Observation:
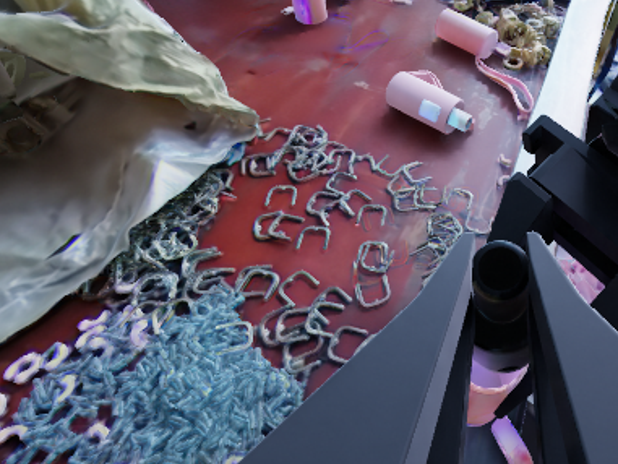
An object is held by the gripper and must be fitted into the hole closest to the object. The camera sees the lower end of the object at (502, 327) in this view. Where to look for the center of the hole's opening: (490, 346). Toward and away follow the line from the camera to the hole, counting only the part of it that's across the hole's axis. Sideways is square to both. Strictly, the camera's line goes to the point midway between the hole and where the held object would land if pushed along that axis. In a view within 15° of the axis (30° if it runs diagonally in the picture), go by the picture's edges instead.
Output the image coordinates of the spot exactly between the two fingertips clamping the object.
(500, 249)
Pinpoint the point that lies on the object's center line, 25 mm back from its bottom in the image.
(501, 304)
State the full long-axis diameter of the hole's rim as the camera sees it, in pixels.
78 px
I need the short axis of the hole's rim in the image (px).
71 px
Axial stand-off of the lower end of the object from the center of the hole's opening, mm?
24.4 mm
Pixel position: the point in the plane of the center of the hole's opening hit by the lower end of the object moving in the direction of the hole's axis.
(492, 352)
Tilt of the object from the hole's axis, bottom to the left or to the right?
Right
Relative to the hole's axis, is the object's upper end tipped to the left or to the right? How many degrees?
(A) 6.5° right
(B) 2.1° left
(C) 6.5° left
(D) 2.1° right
C
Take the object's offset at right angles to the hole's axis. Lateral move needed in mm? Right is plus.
-1.4 mm
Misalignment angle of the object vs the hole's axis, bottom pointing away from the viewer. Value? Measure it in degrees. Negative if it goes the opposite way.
+9.9
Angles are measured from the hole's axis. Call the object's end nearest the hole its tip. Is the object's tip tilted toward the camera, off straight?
No.
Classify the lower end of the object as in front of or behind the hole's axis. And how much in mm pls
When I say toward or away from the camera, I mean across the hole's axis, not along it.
In front, 1.5 mm
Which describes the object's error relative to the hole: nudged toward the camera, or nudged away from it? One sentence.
It's nudged toward the camera.
